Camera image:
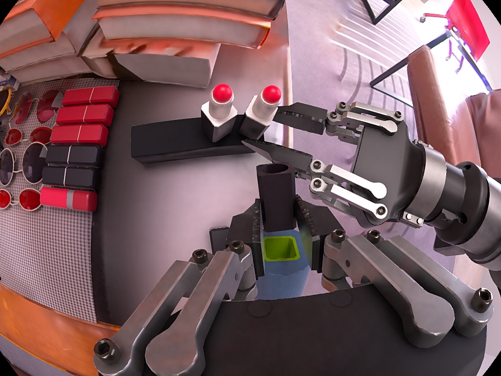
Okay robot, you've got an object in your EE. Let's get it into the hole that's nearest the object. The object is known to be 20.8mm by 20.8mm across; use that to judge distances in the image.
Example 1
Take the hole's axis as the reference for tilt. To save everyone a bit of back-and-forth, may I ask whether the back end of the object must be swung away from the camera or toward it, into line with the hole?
Toward
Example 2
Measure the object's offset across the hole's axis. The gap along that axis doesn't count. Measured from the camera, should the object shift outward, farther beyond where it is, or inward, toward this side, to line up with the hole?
Outward
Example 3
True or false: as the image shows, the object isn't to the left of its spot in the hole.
False
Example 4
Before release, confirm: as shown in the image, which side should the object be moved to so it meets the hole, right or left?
Right
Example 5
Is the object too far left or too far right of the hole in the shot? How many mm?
Left, 2.6 mm
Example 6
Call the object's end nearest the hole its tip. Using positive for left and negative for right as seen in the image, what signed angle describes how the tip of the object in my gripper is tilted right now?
-8°
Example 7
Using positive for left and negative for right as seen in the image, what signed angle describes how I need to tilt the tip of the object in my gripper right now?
8°
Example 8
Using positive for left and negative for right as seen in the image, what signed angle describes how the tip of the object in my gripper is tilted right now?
-8°
